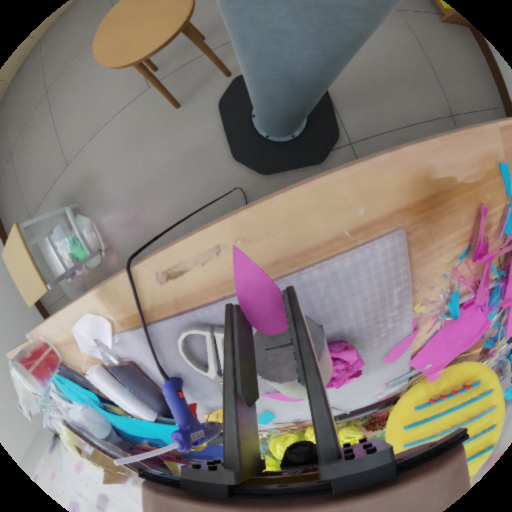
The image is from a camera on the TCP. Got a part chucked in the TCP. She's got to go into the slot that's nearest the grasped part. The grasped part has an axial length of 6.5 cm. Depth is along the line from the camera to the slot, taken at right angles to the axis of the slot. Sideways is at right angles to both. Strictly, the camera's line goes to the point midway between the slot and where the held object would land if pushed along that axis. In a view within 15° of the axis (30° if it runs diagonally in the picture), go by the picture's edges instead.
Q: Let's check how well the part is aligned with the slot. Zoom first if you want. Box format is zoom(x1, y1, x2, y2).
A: zoom(160, 240, 320, 400)
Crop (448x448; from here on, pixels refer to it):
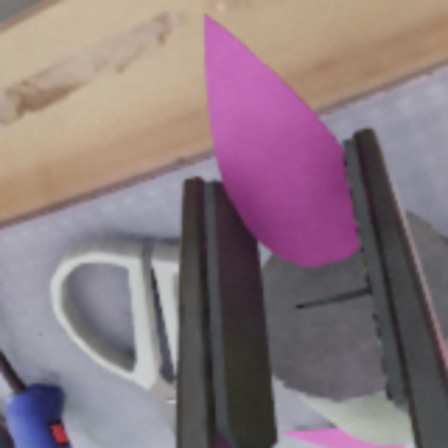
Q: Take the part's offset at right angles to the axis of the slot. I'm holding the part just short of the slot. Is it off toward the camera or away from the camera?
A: It's off away from the camera.
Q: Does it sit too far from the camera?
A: Yes.
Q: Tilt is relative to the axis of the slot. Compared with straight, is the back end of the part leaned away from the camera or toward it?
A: Away from the camera
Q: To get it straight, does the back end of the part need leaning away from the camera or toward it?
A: Toward the camera
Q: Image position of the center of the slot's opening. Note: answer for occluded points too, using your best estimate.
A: x=349, y=295
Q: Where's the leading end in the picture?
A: x=330, y=261
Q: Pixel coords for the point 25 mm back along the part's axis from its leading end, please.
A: x=290, y=183
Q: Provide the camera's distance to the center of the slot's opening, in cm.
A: 15.1 cm
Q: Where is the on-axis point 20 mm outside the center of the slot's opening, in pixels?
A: x=322, y=258
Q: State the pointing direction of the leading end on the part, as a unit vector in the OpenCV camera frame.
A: [0.38, 0.83, 0.40]
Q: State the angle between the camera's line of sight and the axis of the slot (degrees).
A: 30 degrees
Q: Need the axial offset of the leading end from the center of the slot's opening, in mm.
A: 13.7 mm
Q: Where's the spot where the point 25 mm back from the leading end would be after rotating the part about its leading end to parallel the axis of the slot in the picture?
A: x=290, y=202
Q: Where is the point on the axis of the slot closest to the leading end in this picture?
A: x=331, y=271
